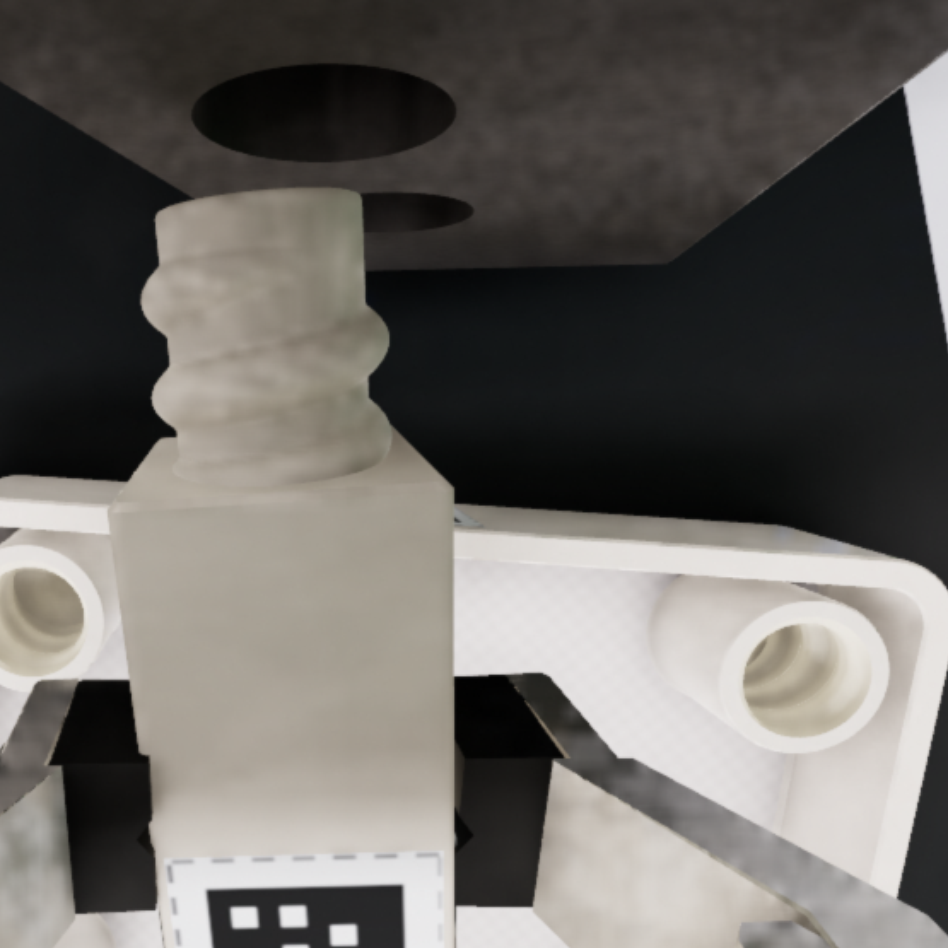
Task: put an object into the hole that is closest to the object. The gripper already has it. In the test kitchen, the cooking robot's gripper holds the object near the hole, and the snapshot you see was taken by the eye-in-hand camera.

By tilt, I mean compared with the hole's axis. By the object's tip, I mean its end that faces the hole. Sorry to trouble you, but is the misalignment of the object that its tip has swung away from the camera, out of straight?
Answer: No
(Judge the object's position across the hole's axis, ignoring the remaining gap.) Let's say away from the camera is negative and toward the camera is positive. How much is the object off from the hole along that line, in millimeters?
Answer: +2.0 mm
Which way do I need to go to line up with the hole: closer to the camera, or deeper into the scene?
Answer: Deeper into the scene.
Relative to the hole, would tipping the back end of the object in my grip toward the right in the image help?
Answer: No
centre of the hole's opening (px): (320, 122)
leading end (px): (257, 204)
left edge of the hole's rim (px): (192, 120)
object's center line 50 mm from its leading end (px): (288, 666)
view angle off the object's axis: 83 degrees
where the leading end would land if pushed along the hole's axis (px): (260, 113)
